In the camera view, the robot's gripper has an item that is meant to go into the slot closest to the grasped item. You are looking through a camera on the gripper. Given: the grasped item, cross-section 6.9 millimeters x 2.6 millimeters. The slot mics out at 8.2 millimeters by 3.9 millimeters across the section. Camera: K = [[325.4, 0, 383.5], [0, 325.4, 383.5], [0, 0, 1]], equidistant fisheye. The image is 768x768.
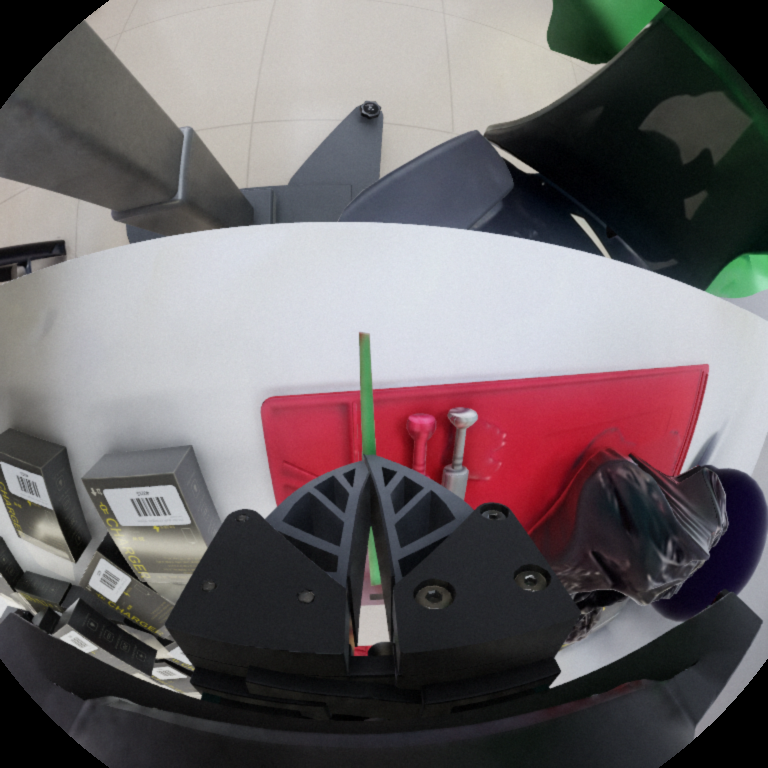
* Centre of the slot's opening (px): [377, 596]
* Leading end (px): [376, 584]
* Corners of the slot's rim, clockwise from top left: [369, 594], [385, 593], [386, 599], [369, 600]
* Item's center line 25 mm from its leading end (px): [374, 554]
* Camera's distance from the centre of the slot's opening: 17.3 cm
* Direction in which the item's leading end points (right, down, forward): [0.02, 0.94, 0.33]
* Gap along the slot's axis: 2.6 mm
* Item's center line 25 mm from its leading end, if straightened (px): [374, 552]
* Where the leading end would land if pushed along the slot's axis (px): [377, 587]

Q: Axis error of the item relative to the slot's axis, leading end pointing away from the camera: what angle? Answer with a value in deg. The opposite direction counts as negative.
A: 2.0

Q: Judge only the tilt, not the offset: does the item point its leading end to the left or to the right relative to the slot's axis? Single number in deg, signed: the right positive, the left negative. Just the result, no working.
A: -0.1

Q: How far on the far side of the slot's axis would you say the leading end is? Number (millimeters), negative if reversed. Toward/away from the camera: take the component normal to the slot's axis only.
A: 6.2

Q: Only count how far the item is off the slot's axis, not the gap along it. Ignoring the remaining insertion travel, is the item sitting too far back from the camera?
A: Yes.

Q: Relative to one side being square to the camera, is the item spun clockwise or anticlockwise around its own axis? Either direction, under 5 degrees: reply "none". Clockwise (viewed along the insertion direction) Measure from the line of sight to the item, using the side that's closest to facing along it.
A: none
